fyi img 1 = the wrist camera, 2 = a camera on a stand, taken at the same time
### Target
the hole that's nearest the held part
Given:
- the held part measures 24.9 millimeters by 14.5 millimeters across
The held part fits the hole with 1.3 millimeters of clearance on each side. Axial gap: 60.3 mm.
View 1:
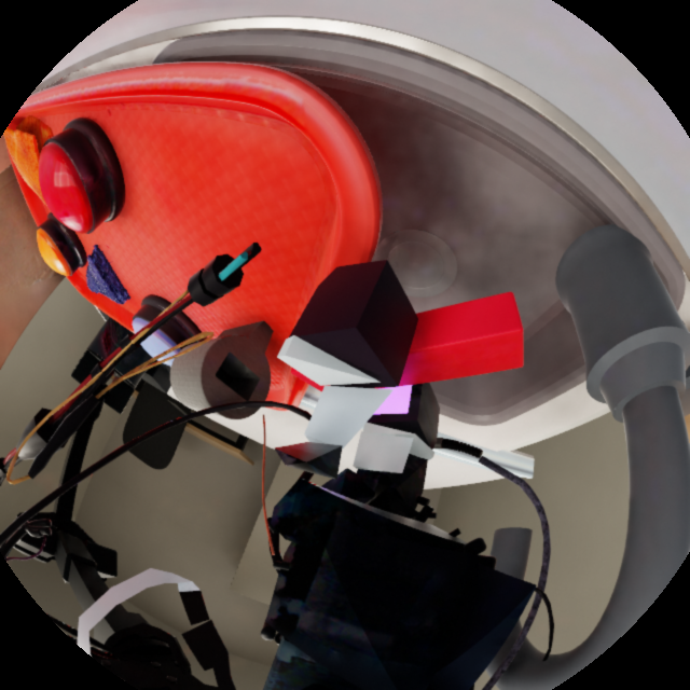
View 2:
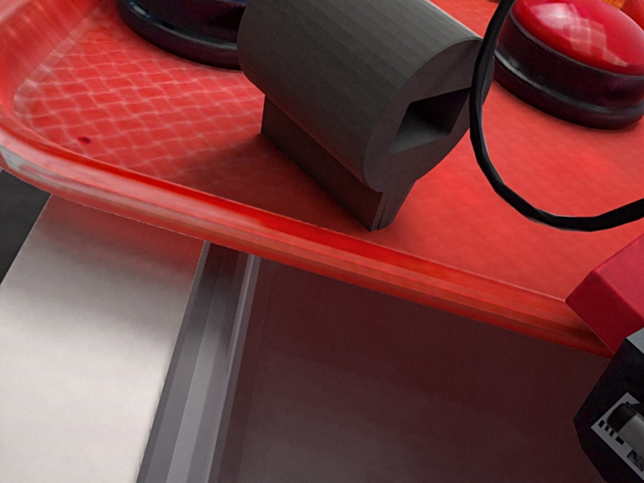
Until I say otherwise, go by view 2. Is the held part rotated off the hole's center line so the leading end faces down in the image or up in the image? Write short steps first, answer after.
Leading end at (606, 264)
10 mm back along its center line: (637, 294)
If it were straight, that would be at (640, 291)
The difference has a component of 4.2 px down in the image
At about 4.28 px/mm, that's 4.2 / 4.28 = 1.0 mm
Its rear end leans asin(1.0 / 10) = 6° that way, so its leading end points up in the image
Answer: Up
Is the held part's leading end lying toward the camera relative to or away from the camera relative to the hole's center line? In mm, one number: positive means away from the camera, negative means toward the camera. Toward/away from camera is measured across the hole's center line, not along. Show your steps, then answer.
View 2: leading end at (606, 264), hole at (430, 120)
View 1: leading end at (311, 369), hole at (238, 377)
Let g be the gap along the axis, d the offset away from view 2's camera, and s the offset downward in view 2
s ≈ 0.8 mm
In view 2 it looks 55.6 mm out along the axis: 0.9 g + 0.44 d = 55.6
In view 1 it looks -3.1 mm across the axis (down is positive): -0.91 d - 0.41 s = -3.1
Solving: g = 60.3 mm, d = 3.0 mm
Answer: +3.0
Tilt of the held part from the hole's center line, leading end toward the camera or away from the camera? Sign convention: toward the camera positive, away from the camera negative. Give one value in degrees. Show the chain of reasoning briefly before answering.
Leading end at (606, 264)
10 mm back along its center line: (637, 294)
If it were straight, that would be at (640, 291)
The difference has a component of 0.4 px away from the camera
At about 0.52 px/mm, that's 0.4 / 0.52 = 0.8 mm
Its rear end leans asin(0.8 / 10) = 5° that way, so its leading end points toward the camera
Answer: +5
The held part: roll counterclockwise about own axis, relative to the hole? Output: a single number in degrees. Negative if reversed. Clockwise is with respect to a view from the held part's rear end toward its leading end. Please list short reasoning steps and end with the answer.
Across its leading end, its midline runs from (591, 280) to (621, 247)
Matched to the hole, that would run from (588, 282) to (624, 245)
So it's rolled about 11° counterclockwise
Answer: +11
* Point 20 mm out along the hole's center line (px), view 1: (258, 377)
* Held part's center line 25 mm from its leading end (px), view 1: (361, 361)
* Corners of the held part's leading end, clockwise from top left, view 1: (296, 341), (330, 367), (326, 395), (289, 373)
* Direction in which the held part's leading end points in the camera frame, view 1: [-0.84, 0.18, 0.52]
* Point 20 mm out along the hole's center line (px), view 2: (484, 162)
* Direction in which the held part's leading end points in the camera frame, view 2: [-0.61, -0.71, 0.35]
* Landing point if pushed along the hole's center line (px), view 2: (432, 125)
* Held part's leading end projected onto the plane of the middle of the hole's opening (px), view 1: (237, 372)
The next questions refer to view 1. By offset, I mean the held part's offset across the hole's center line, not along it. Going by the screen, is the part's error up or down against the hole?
The error is up on the screen.
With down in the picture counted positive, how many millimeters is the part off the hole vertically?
-3.1 mm
